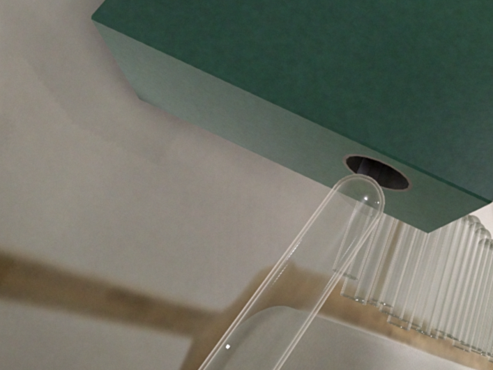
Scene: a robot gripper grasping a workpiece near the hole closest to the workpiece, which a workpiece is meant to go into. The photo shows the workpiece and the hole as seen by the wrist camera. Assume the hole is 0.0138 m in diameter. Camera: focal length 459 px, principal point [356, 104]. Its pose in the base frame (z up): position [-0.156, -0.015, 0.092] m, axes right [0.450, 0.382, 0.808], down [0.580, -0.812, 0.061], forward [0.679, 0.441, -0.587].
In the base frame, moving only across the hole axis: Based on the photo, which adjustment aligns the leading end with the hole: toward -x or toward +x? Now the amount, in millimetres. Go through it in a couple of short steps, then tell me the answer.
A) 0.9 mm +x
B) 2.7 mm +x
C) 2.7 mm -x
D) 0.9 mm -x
Move to the right ≈ 0.3 mm, along [0.57, 0.00, 0.82]
Move away from the viewer ≈ -3.5 mm, along [0.82, 0.00, -0.57]
x: 0.3 × 0.57 + -3.5 × 0.82 = -2.7 mm
=> C
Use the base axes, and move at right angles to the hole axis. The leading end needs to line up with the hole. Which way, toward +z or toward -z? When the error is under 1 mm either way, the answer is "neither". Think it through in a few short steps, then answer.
Move to the right ≈ 0.3 mm, along [0.57, 0.00, 0.82]
Move away from the viewer ≈ -3.5 mm, along [0.82, 0.00, -0.57]
z: 0.3 × 0.82 + -3.5 × -0.57 = 2.2 mm
=> +z
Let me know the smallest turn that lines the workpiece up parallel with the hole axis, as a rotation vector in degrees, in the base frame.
[-10, 0, 7]
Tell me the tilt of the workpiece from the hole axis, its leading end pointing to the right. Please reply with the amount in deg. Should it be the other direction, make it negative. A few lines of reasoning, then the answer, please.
Leading end at [372, 180]
30 mm back along its center line: [282, 308]
If it were straight, that would be at [311, 326]
The difference has a component of 34.2 px to the left
At about 5.49 px/mm, that's 34.2 / 5.49 = 6.2 mm
Its tail end leans asin(6.2 / 30) = 12° that way, so its leading end points to the right
=> 12
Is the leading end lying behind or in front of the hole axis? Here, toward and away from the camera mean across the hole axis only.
behind
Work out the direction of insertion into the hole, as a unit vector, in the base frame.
[0.00, 1.00, 0.00]
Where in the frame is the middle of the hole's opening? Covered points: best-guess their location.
[376, 173]
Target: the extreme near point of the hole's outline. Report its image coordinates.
[381, 162]
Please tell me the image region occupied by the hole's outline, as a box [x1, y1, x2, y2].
[346, 156, 408, 189]
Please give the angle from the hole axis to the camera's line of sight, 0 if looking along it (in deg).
71
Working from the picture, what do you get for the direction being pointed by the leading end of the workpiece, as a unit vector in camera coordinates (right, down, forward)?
[0.57, -0.72, 0.41]
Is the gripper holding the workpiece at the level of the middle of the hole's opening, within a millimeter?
yes
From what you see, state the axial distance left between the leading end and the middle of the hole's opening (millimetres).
0.5
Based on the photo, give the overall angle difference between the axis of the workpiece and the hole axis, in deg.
12
